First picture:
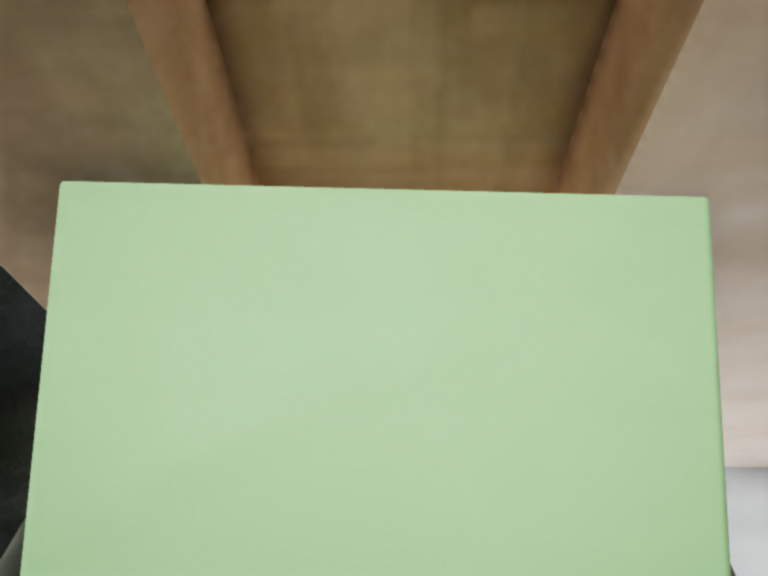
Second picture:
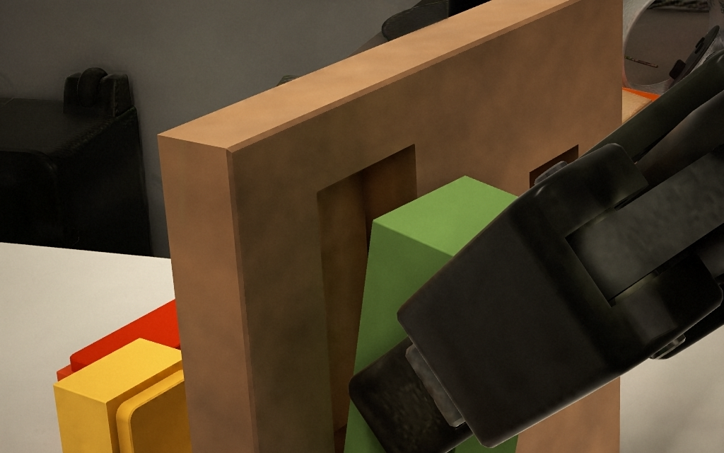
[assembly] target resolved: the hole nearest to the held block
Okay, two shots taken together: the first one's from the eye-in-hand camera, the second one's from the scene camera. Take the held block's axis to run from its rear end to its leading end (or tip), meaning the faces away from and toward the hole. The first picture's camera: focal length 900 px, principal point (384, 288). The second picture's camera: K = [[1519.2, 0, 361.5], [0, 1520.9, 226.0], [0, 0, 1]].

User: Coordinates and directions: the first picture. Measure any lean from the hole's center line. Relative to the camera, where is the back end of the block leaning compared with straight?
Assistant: Away from the camera
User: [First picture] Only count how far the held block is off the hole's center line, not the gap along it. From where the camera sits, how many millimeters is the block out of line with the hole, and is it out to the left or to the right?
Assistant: 2.4 mm, to the left
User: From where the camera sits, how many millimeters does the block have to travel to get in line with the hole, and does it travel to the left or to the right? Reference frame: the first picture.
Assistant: 2.4 mm, to the right
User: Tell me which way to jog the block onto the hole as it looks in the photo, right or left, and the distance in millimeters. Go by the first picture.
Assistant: Right, 2.4 millimeters
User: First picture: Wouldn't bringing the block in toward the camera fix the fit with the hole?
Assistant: Yes
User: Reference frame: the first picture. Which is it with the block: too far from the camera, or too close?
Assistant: Too far from the camera, 2.3 mm.
